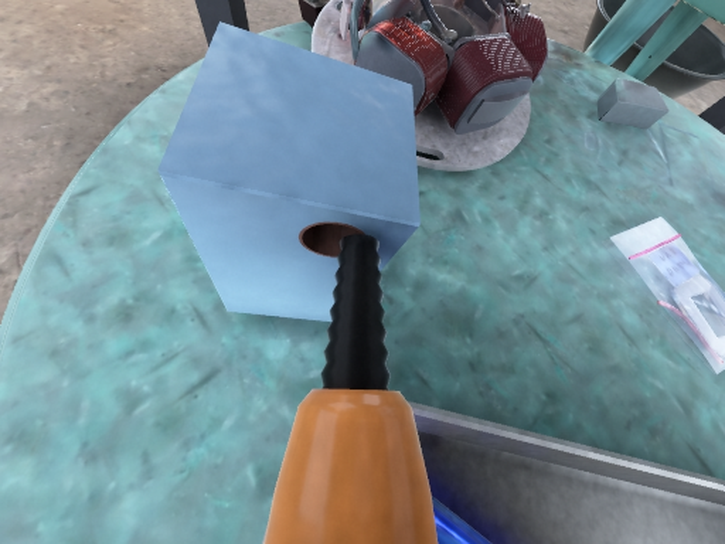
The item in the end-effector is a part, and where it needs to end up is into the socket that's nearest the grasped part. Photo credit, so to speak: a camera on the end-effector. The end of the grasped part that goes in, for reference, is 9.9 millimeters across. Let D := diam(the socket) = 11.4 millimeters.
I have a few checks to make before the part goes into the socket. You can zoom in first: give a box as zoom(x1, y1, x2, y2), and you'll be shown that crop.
zoom(150, 100, 540, 490)
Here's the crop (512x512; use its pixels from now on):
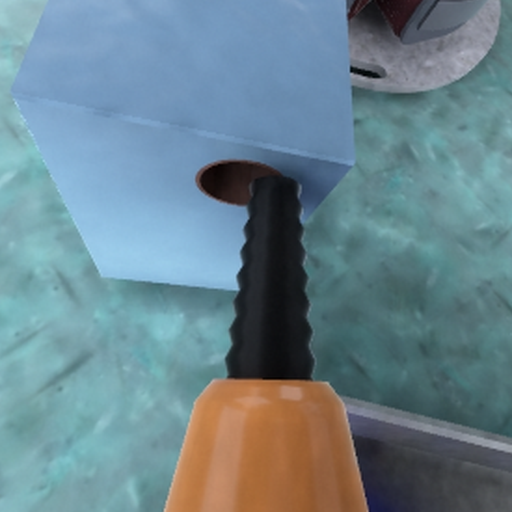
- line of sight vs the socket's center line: 60°
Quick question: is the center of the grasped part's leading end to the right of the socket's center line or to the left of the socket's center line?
right
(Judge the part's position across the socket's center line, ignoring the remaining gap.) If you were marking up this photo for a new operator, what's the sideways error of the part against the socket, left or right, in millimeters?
Right, 4.4 mm
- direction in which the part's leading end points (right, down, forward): [0.02, -0.92, 0.39]
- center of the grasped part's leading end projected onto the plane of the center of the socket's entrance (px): (275, 178)
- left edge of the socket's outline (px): (199, 182)
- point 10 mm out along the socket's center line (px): (236, 254)
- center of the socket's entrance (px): (242, 185)
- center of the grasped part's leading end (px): (275, 185)
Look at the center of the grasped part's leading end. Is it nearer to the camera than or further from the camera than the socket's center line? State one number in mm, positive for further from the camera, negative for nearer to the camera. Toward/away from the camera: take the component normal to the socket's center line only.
-2.6
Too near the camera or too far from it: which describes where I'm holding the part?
Too near the camera.
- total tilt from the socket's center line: 1°
